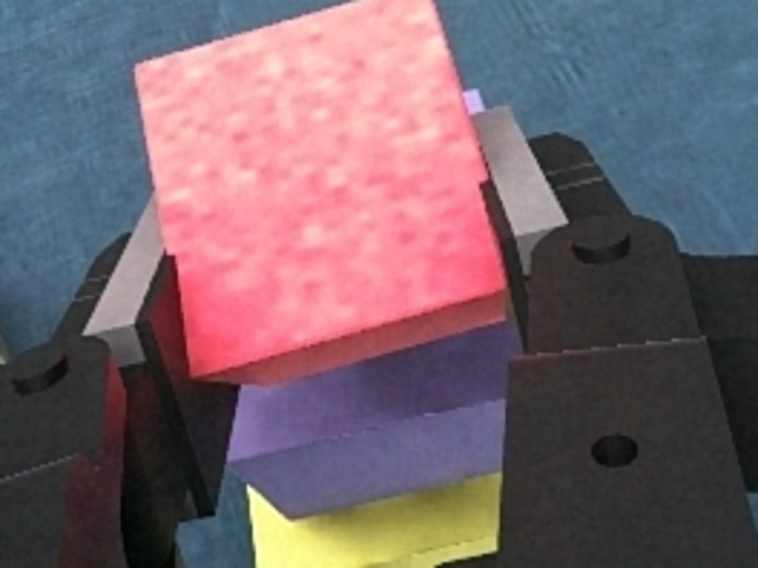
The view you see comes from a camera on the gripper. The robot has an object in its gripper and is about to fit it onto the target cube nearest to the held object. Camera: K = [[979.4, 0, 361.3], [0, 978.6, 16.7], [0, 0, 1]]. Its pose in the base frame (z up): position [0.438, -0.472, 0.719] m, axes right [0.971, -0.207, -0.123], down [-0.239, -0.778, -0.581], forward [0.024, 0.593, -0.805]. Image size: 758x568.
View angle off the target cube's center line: 23 degrees
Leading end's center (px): (357, 224)
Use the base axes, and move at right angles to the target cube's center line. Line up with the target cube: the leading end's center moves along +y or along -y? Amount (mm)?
2 mm +y
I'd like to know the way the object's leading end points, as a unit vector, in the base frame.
[0.06, 0.23, -0.97]
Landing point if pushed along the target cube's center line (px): (371, 268)
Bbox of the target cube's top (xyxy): [190, 85, 572, 465]
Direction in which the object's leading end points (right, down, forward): [0.13, 0.37, 0.92]
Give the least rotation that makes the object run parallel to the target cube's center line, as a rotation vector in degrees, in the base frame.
[-13, 3, 0]
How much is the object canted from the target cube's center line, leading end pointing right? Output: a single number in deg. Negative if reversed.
4
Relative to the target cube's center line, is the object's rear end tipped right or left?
Left
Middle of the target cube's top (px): (362, 256)
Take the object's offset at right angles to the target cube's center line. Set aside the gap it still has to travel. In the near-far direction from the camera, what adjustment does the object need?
Move it farther from the camera.
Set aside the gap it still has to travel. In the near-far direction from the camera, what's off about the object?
It's too near the camera.
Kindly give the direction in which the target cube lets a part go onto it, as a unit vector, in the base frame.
[0.00, 0.00, -1.00]
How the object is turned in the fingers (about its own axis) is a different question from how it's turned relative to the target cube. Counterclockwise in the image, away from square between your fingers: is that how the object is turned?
Yes
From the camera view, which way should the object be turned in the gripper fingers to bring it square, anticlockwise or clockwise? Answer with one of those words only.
clockwise
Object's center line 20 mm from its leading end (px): (335, 195)
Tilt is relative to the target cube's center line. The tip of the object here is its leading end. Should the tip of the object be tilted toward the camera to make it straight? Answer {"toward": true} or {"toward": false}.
{"toward": true}
